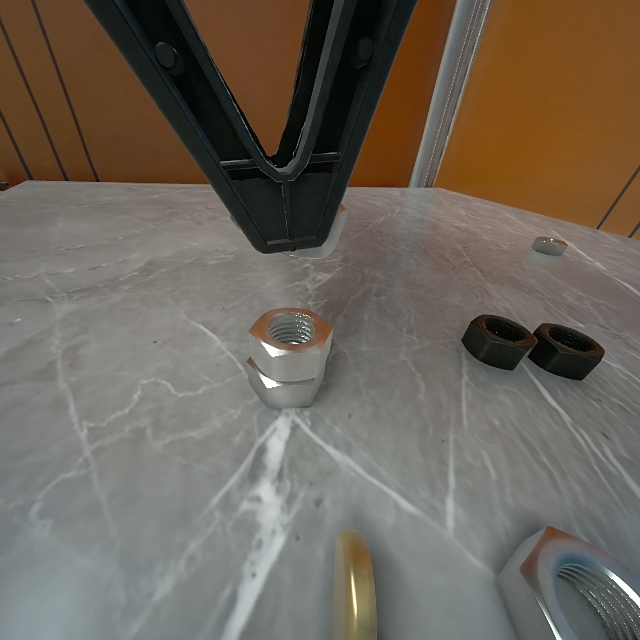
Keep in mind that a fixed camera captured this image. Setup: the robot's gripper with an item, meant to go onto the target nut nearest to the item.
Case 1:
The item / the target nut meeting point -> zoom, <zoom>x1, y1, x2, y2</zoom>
<zoom>180, 170, 400, 390</zoom>
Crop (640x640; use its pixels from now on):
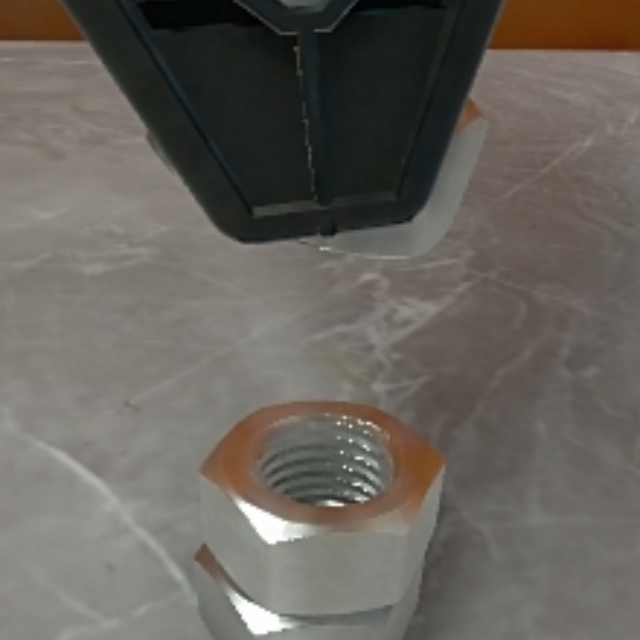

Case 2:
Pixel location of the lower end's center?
(305, 200)

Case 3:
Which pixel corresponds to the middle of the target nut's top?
(325, 455)

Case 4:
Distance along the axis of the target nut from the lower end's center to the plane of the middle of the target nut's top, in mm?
27.1 mm

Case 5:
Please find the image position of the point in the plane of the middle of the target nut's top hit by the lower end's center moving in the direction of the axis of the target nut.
(300, 453)

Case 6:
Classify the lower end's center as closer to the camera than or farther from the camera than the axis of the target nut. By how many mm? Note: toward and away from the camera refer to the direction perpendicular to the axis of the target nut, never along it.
Farther, 0.3 mm

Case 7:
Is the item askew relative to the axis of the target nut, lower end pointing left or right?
Left

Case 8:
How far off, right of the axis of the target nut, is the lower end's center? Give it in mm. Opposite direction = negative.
-2.6

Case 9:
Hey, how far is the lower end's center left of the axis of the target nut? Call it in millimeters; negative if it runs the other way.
2.6

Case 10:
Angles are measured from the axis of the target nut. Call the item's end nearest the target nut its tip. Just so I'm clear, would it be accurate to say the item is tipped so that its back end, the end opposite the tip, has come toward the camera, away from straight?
No

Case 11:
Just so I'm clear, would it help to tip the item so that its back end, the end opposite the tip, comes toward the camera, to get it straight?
Yes

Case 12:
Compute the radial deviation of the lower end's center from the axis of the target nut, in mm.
2.6 mm
